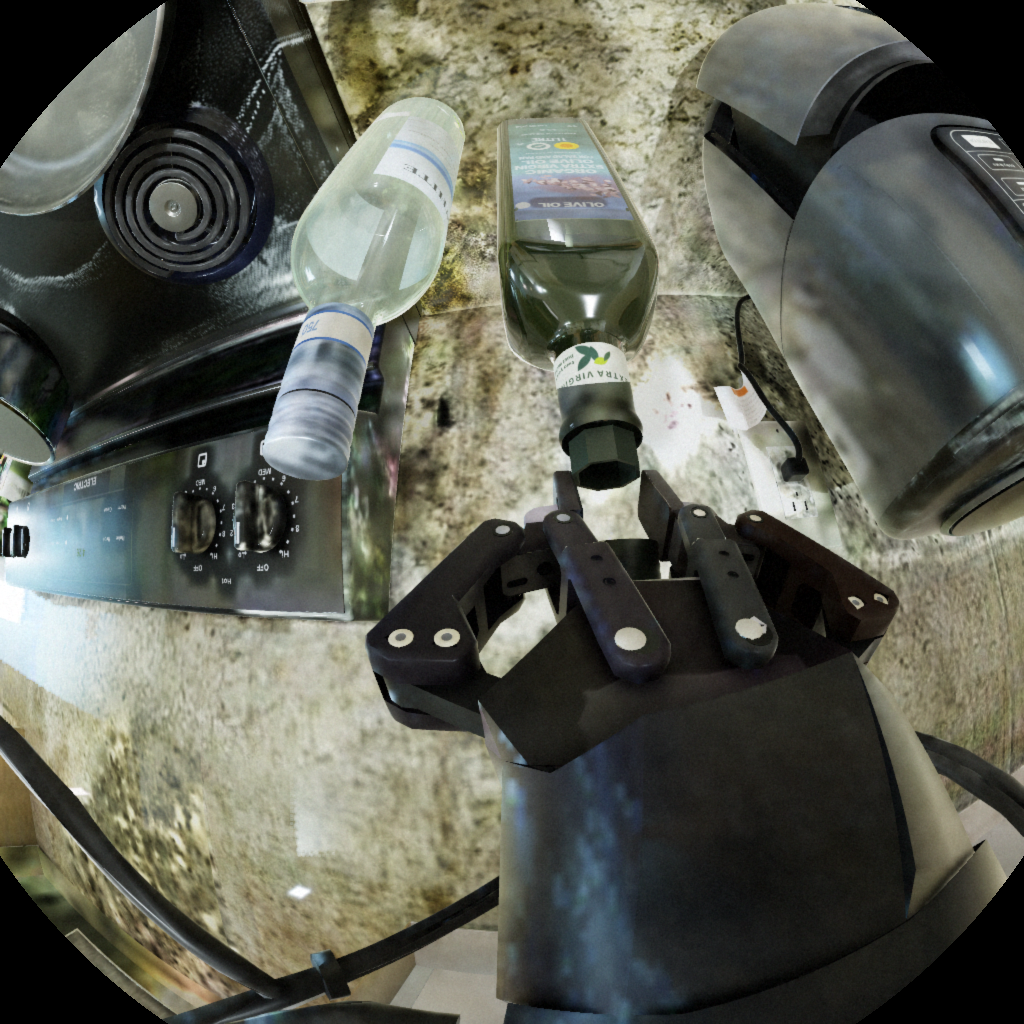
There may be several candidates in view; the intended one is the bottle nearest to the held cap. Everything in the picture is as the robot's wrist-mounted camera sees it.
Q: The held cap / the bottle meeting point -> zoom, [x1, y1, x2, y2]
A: [550, 450, 700, 600]
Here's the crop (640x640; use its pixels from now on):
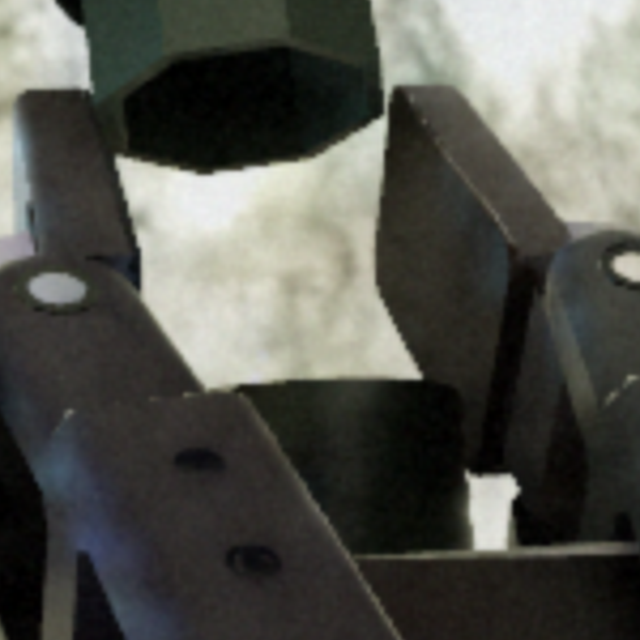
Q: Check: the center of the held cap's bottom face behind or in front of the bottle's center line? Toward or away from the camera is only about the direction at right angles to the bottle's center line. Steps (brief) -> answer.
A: Leading end at [282, 410], bottle at [243, 111]
Gap along the axis ≈ 22.8 mm
Pushed straight on, it lands at [253, 168]
Its miss has a component of 57.9 px away from the viewer
Scale that way ≈ 4.85 px/mm
Offset = 57.9 / 4.85 = 11.9 mm
=> behind
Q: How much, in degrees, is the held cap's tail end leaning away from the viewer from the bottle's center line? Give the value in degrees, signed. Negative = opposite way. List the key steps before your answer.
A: If it were straight, the held cap would be seen about 74° from end-on
It's seen about 81° from end-on
Its tail end leans 81 - 74 = 7° away from the viewer, so its leading end points toward the viewer
=> +7
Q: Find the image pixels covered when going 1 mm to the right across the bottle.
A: 11.8
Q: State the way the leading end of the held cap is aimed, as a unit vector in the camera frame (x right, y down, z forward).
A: [-0.03, -0.97, 0.24]
